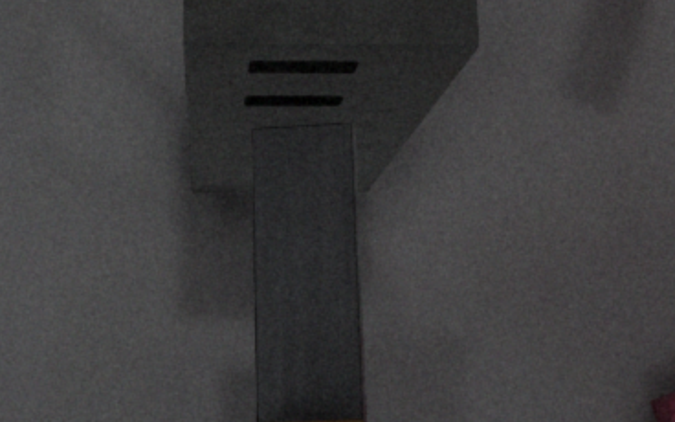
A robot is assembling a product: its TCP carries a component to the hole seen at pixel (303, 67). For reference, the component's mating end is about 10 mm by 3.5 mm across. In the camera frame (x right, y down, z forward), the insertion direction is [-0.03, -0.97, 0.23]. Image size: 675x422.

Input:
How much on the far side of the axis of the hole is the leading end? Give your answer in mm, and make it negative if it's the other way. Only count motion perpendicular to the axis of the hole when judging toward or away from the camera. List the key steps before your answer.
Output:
Leading end at [303, 128], hole at [303, 67]
Gap along the axis ≈ 7.9 mm
Pushed straight in, it lands at [302, 51]
Its miss has a component of 15.9 px toward the camera
Scale that way ≈ 2.59 px/mm
Offset = 15.9 / 2.59 = 6.1 mm
=> -6.1
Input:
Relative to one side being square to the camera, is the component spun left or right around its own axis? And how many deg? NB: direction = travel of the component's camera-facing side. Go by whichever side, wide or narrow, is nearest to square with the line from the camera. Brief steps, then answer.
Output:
Across its leading end, its midline runs from [253, 131] to [353, 125]
Square to the camera, that would run from [252, 129] to [354, 126]
So it's rolled about 8° left
=> 8° left
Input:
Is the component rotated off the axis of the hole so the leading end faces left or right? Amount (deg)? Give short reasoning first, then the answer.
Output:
Leading end at [303, 128]
20 mm back along its center line: [309, 333]
If it were straight, that would be at [307, 333]
The difference has a component of 2.5 px right
At about 10.54 px/mm, that's 2.5 / 10.54 = 0.2 mm
Its rear end leans asin(0.2 / 20) = 1° that way, so its leading end points left
=> 1° left
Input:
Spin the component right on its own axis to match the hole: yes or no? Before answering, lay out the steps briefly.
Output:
Across its leading end, its midline runs from [253, 131] to [353, 125]
Matched to the hole, that would run from [252, 128] to [353, 127]
So it's rolled about 12° left
=> Yes
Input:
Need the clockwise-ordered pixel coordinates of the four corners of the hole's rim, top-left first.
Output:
[249, 60], [359, 61], [354, 73], [247, 72]
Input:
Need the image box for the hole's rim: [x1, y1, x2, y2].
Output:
[247, 60, 359, 73]
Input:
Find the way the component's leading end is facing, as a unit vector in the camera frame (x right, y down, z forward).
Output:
[-0.04, -0.97, 0.23]
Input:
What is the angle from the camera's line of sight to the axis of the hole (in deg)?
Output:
75
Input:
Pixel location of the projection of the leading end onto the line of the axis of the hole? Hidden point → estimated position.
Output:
[304, 140]
